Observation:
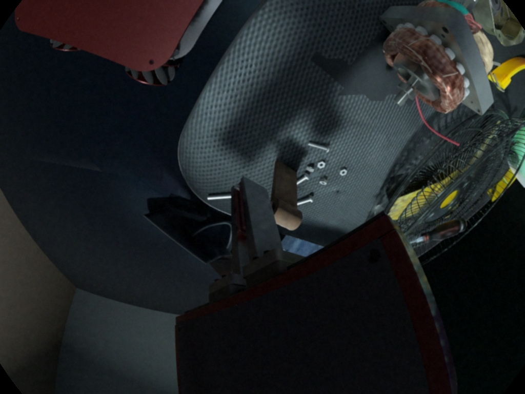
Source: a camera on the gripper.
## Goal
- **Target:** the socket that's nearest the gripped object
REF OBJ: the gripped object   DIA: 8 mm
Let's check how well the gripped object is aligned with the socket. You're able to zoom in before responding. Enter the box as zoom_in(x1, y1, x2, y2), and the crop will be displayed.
zoom_in(220, 150, 320, 250)
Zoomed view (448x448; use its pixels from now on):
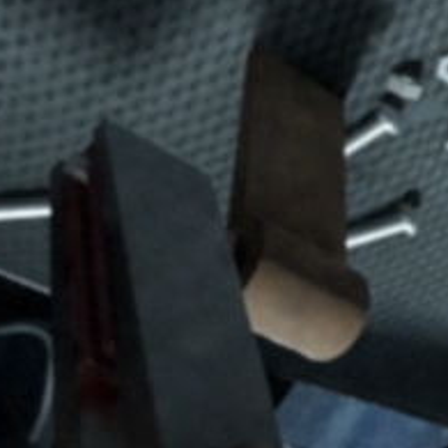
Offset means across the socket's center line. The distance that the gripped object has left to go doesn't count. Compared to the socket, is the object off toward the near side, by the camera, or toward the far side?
Toward the far side, 1.8 mm.
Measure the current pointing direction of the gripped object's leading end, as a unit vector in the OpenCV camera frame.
[0.73, 0.45, 0.51]
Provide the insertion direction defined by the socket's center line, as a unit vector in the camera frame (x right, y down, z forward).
[0.79, 0.42, 0.45]
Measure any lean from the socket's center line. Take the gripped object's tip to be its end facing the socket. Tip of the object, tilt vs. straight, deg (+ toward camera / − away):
-4°
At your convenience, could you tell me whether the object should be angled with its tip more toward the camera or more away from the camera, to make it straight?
Toward
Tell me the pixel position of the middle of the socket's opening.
[230, 261]
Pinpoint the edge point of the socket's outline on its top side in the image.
[243, 235]
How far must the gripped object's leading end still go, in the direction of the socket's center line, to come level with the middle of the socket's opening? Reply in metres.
0.0006 m
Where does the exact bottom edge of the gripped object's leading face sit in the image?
[214, 272]
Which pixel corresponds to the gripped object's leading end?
[225, 253]
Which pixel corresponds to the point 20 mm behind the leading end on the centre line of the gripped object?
[141, 202]
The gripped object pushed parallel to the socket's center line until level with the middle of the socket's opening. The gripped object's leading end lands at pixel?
[227, 254]
